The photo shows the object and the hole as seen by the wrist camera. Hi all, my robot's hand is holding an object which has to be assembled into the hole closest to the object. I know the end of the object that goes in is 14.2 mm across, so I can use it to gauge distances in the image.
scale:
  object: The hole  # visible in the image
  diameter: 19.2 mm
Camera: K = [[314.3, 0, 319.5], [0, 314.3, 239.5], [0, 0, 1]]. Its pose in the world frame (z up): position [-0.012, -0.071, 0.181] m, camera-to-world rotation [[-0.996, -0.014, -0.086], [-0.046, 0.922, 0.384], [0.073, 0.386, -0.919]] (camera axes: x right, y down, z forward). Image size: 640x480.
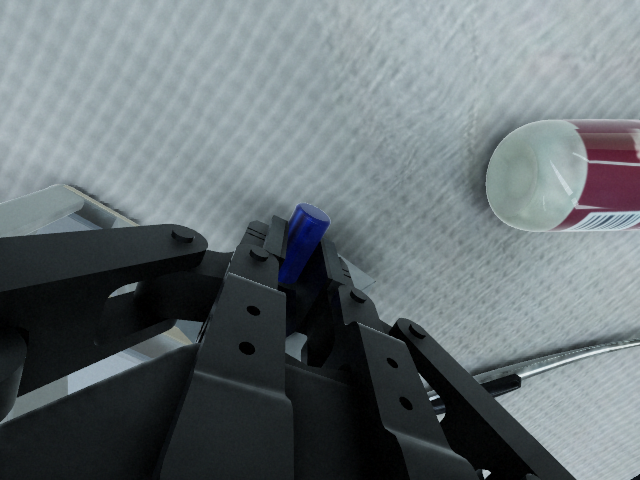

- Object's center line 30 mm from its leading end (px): [314, 212]

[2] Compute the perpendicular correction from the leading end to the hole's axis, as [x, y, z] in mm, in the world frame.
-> [-1.5, 0.7, -0.4]
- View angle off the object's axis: 59°
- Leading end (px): [281, 272]

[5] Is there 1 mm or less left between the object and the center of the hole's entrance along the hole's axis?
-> Yes

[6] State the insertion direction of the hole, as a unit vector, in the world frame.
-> [0.42, 0.91, 0.00]
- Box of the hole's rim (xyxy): [262, 261, 304, 290]

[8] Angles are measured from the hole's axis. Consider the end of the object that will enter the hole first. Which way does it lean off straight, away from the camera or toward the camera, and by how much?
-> Away from the camera, 4°

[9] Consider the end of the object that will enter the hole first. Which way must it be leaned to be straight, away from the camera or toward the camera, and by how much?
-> Toward the camera, 4°
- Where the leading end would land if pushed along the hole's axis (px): [280, 274]
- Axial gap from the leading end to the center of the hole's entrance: 1 mm
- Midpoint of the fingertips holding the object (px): [292, 255]
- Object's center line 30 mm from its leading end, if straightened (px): [314, 210]
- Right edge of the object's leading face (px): [296, 280]
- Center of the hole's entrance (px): [284, 275]
